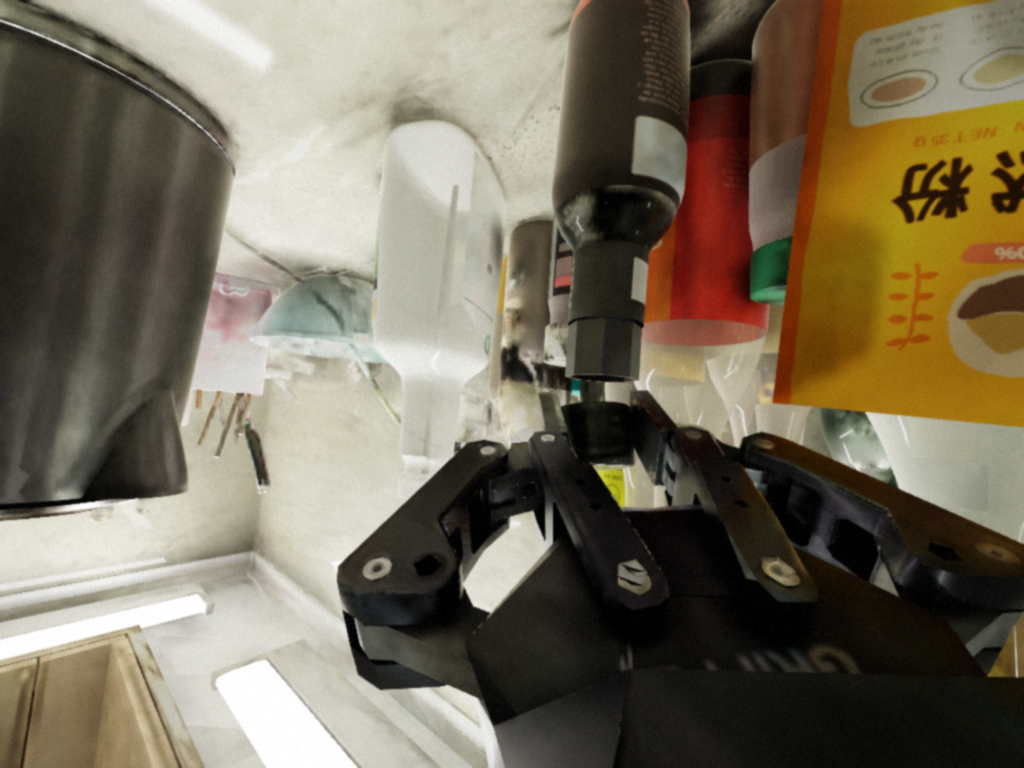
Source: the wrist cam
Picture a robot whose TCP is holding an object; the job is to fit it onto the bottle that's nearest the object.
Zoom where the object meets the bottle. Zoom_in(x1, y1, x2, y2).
zoom_in(510, 340, 660, 490)
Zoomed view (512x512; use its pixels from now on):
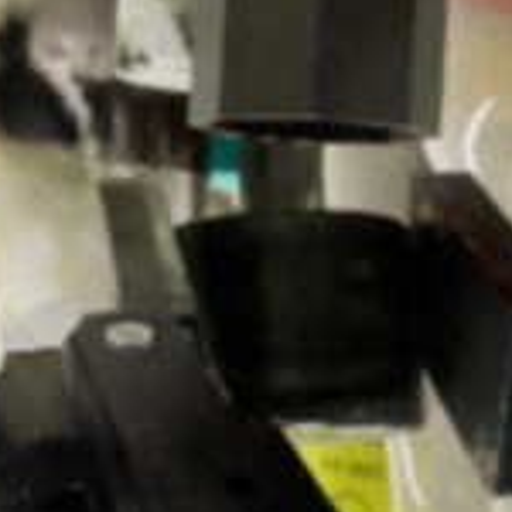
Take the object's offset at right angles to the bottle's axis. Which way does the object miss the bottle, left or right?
left
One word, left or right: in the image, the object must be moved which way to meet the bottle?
right
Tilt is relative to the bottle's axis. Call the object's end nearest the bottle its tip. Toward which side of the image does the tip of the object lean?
Left
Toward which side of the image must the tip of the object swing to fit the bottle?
Right
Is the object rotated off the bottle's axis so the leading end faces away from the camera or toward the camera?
away
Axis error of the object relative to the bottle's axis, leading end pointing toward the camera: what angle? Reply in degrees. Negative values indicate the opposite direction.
-10
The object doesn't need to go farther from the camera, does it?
No, it doesn't.
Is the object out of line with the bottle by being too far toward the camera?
No
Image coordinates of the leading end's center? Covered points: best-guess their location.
[271, 239]
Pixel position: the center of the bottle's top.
[311, 131]
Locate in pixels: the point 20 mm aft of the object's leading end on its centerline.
[286, 401]
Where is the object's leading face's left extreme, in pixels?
[135, 248]
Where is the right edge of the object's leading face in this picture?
[412, 229]
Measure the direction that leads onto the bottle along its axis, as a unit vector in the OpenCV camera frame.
[0.08, -0.99, 0.08]
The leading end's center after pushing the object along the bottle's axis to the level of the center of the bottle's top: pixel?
[278, 139]
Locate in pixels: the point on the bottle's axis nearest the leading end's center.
[304, 238]
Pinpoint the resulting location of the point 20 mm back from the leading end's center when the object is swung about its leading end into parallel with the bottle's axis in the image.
[261, 400]
